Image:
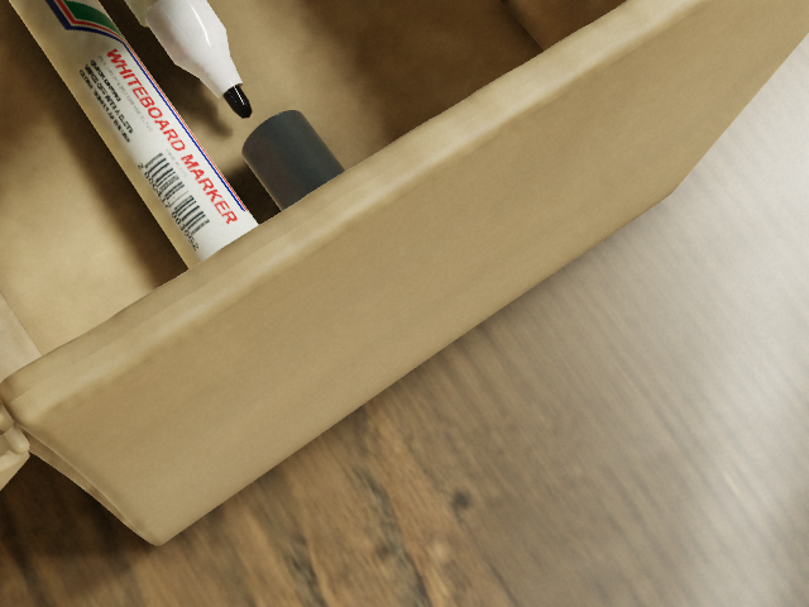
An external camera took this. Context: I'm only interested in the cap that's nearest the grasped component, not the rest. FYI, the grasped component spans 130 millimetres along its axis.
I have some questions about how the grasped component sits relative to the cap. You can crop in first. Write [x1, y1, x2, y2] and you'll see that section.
[80, 0, 320, 240]
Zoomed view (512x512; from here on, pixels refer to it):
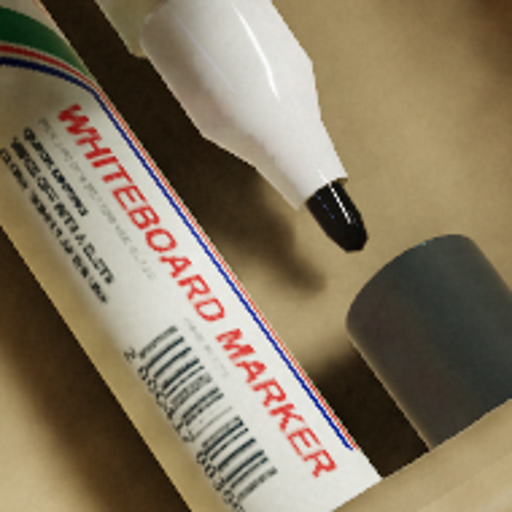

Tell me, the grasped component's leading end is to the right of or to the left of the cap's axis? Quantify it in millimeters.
Left, 1.6 mm

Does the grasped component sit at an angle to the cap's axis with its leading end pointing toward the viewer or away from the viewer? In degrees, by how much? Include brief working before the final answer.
Leading end at (361, 251)
20 mm back along its center line: (242, 77)
If it were straight, that would be at (249, 99)
The difference has a component of 28.4 px toward the viewer
At about 5.6 px/mm, that's 28.4 / 5.6 = 5.1 mm
Its tail end leans asin(5.1 / 20) = 15° that way, so its leading end points away from the viewer
So: Away, 15°

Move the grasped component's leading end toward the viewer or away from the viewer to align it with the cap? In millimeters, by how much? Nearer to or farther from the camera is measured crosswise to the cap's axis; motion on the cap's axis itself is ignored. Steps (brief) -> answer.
Leading end at (361, 251), cap at (410, 289)
Gap along the axis ≈ 6.6 mm
Pushed straight in, it lands at (399, 302)
Its miss has a component of 3.9 px away from the viewer
Scale that way ≈ 4.42 px/mm
Offset = 3.9 / 4.42 = 0.9 mm
So: Toward, 0.9 mm
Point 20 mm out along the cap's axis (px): (296, 135)
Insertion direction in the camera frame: [0.58, 0.78, -0.21]
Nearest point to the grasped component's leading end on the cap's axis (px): (372, 238)
